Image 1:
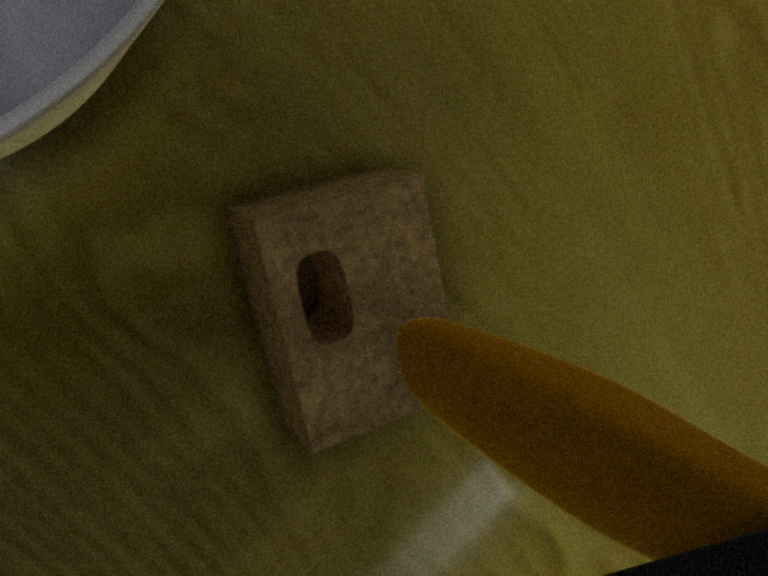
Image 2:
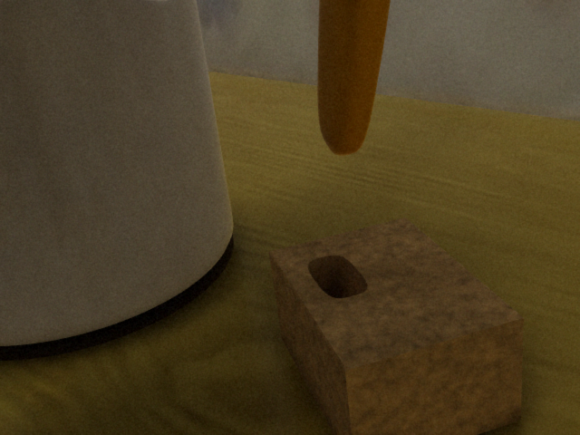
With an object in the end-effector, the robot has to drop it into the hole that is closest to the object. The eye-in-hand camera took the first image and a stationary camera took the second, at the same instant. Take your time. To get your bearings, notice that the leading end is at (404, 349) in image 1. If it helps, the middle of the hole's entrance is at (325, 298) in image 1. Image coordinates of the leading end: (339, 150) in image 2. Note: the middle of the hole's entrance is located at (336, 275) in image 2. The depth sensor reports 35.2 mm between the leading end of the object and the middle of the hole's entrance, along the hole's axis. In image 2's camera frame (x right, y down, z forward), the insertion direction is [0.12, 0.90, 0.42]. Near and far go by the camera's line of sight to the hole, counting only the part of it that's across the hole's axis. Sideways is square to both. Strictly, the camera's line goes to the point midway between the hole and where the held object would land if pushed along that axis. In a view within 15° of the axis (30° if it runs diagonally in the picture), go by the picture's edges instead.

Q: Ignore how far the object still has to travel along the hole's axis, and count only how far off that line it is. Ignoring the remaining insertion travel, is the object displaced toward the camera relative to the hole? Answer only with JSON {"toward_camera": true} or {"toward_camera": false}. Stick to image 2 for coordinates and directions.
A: {"toward_camera": true}
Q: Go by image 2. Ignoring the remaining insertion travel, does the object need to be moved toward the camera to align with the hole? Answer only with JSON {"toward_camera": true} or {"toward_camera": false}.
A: {"toward_camera": false}
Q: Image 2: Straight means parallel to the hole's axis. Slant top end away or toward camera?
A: away
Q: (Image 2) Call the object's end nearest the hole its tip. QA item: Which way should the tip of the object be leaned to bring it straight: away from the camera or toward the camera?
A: The tip should be leaned 3° toward the camera.
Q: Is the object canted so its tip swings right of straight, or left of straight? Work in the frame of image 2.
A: Left
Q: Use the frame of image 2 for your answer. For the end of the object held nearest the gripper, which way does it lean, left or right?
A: right
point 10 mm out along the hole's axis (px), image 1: (341, 307)
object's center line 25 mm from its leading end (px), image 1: (493, 396)
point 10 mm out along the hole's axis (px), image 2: (333, 241)
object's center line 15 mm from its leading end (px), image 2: (345, 89)
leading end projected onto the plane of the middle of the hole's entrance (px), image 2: (351, 279)
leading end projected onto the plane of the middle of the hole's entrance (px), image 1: (339, 309)
